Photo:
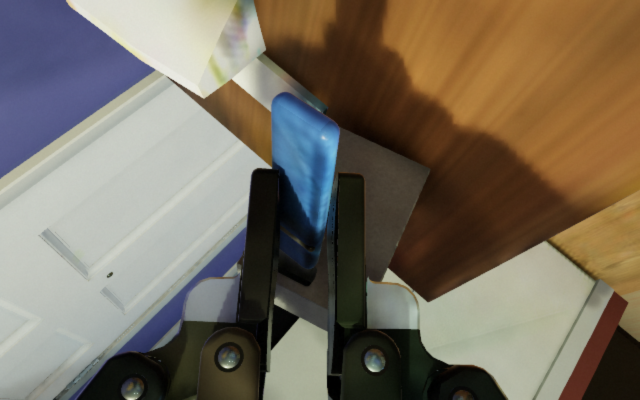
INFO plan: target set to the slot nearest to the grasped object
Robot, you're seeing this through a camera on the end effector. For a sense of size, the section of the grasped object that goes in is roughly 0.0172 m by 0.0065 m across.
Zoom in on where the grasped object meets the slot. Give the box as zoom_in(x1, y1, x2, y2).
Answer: zoom_in(190, 120, 400, 330)
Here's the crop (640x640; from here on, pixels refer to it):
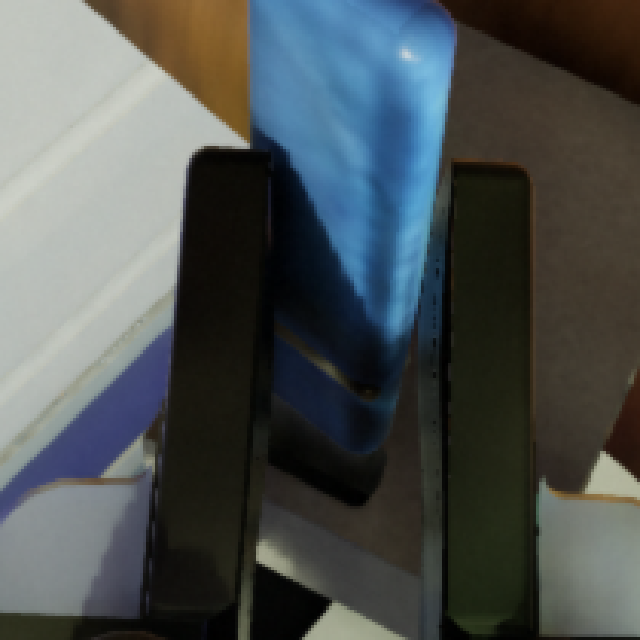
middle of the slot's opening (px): [305, 445]
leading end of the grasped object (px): [316, 403]
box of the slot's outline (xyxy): [214, 380, 394, 513]
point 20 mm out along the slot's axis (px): [316, 377]
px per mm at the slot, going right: 9.2
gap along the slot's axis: 13.6 mm
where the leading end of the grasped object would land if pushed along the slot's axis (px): [308, 448]
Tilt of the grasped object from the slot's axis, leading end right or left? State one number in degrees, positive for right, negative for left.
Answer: 2
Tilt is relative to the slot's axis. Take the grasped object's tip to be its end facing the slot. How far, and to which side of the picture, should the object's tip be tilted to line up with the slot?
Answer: 2° to the left
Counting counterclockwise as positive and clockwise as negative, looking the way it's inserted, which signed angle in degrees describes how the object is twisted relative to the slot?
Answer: -15°
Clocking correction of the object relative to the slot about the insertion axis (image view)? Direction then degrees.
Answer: CCW 15 deg
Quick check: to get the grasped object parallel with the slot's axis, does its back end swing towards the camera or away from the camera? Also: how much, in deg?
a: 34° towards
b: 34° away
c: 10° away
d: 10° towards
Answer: d
